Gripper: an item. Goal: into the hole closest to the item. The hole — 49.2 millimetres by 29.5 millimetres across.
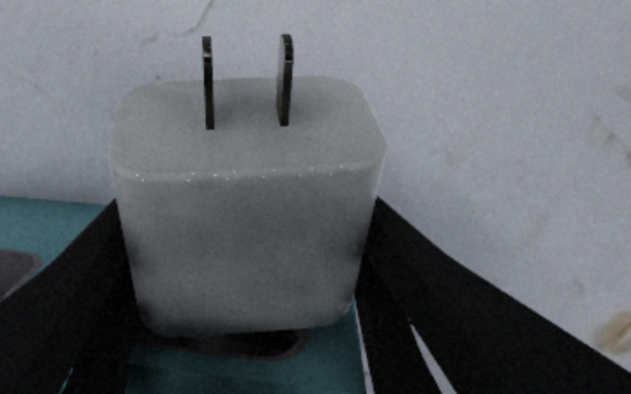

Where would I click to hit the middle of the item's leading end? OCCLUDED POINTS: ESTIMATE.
(243,279)
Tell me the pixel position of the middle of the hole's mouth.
(196,304)
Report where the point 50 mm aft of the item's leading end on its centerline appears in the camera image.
(246,111)
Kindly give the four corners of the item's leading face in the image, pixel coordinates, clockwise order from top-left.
(148,238), (329,227), (356,328), (138,343)
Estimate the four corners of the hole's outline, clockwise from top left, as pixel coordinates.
(121,262), (301,281), (297,361), (69,333)
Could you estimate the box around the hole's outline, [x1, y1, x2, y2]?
[69, 262, 301, 361]
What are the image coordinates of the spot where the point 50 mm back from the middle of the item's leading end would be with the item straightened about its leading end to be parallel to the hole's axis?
(249,69)
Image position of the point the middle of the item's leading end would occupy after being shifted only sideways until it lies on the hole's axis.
(196,277)
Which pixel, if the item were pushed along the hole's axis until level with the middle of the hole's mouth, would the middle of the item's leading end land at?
(243,306)
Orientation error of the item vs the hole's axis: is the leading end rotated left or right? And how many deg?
right, 2 degrees
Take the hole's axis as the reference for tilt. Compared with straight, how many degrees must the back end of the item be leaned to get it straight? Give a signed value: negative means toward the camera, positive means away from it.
+24°
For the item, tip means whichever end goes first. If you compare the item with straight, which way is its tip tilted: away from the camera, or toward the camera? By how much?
Away from the camera, 24 degrees
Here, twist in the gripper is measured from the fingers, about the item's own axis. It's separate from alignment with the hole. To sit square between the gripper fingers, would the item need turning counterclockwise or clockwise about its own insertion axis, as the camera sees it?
Clockwise
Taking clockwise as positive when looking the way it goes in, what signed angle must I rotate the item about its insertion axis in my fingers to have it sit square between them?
3°
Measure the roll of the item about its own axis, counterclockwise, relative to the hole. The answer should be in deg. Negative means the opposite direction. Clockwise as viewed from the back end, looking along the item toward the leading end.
13
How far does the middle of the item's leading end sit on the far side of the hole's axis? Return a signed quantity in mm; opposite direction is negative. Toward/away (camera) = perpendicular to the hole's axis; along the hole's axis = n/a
-0.8
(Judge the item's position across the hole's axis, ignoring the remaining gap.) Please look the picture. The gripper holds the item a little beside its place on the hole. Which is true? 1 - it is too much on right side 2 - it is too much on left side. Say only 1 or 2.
1
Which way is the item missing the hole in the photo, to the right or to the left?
It's missing it to the right.
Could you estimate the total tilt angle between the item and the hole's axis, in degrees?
25 degrees
